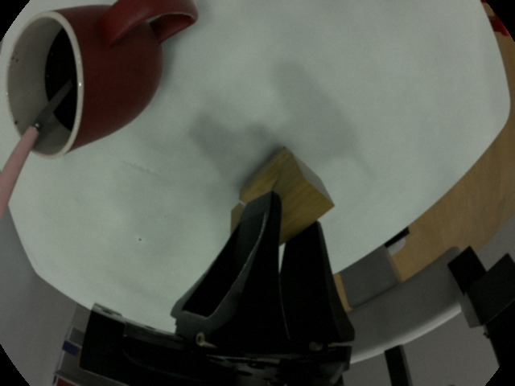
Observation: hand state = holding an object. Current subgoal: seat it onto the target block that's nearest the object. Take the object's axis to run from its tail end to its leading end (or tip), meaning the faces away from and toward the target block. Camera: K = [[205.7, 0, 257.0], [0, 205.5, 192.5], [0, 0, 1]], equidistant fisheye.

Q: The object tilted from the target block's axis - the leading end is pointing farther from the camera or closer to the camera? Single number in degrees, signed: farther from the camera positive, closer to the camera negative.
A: -3
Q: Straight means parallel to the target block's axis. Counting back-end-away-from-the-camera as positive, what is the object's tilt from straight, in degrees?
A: 3 degrees
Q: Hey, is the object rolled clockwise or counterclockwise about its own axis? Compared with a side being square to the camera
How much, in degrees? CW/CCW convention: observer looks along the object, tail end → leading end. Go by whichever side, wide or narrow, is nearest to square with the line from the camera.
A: Counterclockwise, 35 deg
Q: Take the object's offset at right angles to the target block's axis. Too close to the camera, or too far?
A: Too close.
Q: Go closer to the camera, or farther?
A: Farther.
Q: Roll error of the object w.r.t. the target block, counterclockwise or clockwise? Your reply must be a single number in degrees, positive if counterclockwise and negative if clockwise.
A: -1
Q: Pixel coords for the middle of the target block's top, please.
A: [273, 187]
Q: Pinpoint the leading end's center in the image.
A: [274, 195]
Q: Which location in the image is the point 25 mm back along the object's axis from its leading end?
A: [280, 222]
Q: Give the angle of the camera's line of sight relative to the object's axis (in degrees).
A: 40 deg
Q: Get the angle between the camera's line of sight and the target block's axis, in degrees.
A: 35 deg
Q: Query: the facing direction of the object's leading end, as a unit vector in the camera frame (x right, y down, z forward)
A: [-0.08, -0.61, 0.79]
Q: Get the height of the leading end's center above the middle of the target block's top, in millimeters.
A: 29.2 mm
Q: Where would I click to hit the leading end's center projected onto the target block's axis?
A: [276, 210]
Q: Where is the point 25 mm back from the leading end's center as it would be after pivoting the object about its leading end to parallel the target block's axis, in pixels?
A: [277, 221]
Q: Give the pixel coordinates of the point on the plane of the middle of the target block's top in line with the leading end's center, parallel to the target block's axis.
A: [271, 172]
